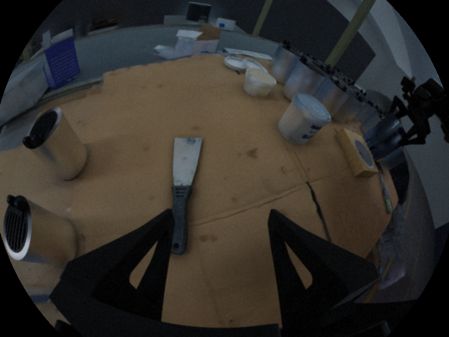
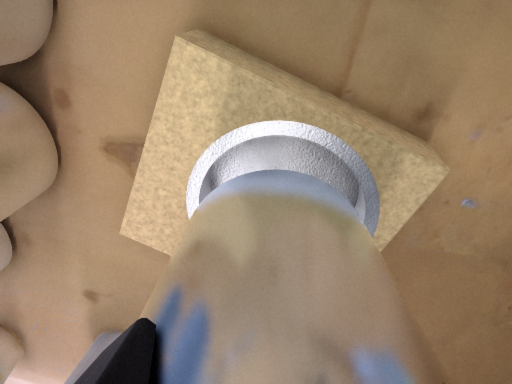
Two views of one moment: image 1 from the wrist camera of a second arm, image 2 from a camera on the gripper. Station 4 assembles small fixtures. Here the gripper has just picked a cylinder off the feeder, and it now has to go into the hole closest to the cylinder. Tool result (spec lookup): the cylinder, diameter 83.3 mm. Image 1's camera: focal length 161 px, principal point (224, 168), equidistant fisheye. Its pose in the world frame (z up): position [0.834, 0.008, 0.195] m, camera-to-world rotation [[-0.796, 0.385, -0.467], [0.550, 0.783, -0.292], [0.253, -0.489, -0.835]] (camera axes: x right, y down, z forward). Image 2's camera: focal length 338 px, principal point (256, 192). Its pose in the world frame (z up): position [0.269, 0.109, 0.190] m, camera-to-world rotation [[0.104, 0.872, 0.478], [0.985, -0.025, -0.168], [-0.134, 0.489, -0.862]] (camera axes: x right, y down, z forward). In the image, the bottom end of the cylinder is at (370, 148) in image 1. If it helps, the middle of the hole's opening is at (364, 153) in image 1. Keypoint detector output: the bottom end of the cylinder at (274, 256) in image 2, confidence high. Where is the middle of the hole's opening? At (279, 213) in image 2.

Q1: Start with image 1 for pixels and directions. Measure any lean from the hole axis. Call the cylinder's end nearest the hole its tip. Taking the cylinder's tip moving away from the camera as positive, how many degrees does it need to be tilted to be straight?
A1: 8.4°

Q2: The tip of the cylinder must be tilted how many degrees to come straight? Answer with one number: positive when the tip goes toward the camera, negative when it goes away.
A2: -8.4°

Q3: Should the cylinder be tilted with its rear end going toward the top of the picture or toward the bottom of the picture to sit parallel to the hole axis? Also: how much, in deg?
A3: 4.4 deg up

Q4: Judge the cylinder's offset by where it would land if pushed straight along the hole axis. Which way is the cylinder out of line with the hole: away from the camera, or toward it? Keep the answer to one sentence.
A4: It is out of line toward the camera.

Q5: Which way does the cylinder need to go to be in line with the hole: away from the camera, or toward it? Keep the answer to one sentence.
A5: It needs to go away from the camera.
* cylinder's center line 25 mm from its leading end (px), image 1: (377, 143)
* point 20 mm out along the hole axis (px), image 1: (369, 149)
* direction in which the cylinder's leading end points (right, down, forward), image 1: [-0.41, 0.45, 0.79]
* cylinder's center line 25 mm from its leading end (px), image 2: (275, 291)
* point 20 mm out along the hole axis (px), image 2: (276, 237)
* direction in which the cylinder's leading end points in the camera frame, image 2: [0.05, -0.37, 0.93]
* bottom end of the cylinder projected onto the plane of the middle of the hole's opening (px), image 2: (279, 223)
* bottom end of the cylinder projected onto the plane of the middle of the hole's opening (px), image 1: (363, 153)

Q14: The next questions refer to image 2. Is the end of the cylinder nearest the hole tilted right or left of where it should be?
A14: left

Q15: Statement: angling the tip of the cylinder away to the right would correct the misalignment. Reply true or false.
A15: true
